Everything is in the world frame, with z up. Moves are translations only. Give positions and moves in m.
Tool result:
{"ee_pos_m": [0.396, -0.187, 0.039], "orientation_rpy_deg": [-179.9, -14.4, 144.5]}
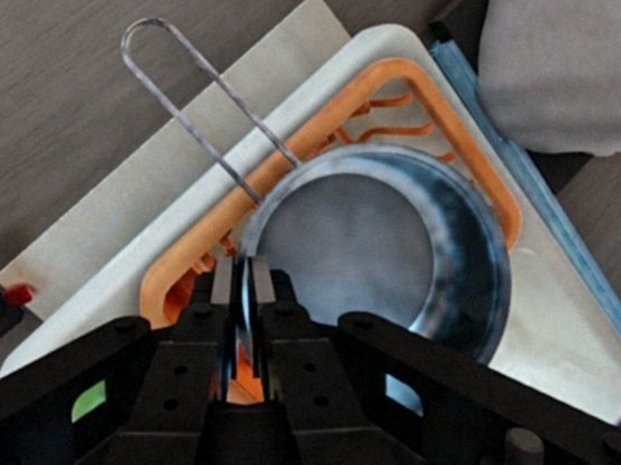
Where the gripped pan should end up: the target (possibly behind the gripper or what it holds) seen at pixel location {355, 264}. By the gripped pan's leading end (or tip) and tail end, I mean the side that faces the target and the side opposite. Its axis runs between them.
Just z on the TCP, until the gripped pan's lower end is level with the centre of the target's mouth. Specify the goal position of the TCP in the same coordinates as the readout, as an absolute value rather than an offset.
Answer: [0.396, -0.187, 0.029]

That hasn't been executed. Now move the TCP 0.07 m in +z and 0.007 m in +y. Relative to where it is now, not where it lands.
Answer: [0.000, 0.007, 0.070]
